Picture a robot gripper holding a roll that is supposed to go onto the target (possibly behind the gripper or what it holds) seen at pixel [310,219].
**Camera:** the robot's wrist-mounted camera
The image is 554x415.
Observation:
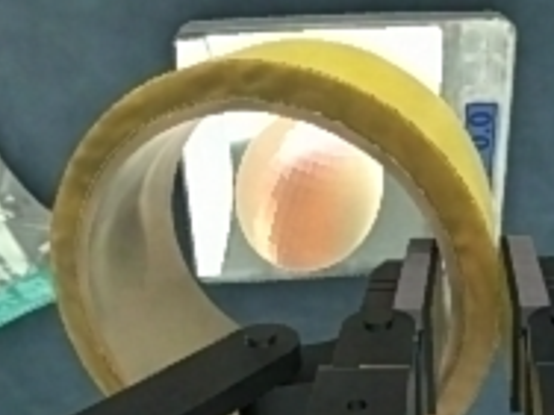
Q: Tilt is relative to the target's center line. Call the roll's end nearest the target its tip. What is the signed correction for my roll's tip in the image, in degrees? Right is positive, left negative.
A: -13°
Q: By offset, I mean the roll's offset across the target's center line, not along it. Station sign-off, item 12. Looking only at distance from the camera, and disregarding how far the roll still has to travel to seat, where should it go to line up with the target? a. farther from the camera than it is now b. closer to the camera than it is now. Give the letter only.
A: a
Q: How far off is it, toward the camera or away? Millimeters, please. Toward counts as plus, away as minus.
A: +11.1 mm
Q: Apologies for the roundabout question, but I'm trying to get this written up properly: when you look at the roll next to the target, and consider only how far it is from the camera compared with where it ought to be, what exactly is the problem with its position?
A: It's too close to the camera
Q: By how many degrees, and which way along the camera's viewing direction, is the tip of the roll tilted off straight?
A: 9° away from the camera
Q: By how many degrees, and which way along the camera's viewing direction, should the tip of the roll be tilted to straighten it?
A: 9° toward the camera
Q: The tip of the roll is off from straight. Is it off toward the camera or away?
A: away
